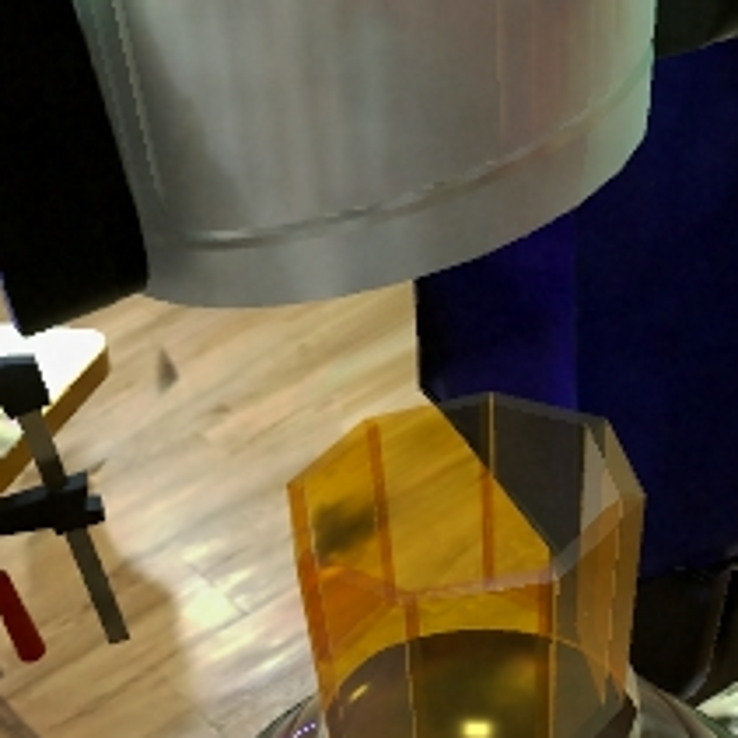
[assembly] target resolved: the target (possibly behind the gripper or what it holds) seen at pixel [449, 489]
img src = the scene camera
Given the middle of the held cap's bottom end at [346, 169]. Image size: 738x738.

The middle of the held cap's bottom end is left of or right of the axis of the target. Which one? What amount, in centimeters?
0.47 cm left
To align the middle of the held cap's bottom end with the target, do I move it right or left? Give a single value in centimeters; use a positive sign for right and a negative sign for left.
0.47
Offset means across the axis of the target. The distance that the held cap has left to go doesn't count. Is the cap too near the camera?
Yes
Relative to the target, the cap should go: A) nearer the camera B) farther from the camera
B
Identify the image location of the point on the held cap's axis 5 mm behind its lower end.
[336, 78]
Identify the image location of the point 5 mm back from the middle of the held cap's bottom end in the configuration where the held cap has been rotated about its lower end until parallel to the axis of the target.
[336, 78]
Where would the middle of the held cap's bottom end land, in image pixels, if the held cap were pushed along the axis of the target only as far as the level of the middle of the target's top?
[384, 520]
